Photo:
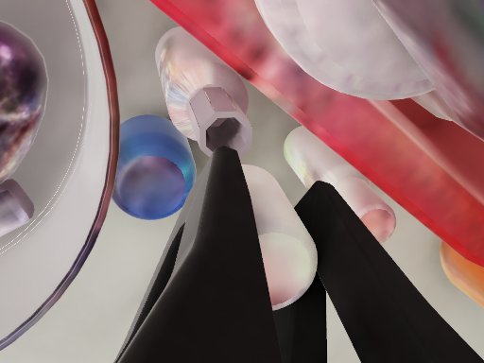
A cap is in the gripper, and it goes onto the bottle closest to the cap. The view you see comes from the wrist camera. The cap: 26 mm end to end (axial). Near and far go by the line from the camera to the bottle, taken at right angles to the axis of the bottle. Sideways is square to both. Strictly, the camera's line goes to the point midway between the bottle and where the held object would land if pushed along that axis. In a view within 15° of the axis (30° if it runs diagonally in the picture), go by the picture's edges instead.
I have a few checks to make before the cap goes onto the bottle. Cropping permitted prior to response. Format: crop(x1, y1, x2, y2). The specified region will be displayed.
crop(140, 70, 380, 310)
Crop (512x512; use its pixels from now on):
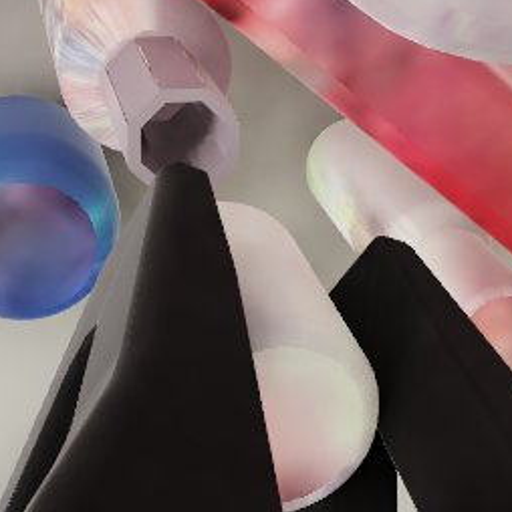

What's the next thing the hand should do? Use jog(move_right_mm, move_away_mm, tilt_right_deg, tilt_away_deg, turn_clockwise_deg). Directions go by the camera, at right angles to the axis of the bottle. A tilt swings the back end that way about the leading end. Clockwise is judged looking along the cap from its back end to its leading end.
jog(3.2, -6.0, 0, 0, 0)

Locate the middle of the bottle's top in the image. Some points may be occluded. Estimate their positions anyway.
[183, 143]

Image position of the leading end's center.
[212, 280]

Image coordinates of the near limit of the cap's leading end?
[176, 205]

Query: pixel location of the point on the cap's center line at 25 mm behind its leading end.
[272, 421]

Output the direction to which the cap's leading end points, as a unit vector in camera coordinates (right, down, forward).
[-0.18, -0.39, 0.90]

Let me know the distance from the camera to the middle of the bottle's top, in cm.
12.7 cm

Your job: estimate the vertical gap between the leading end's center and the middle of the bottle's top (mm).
19.7 mm

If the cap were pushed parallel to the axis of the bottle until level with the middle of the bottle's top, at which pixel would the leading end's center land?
[179, 203]
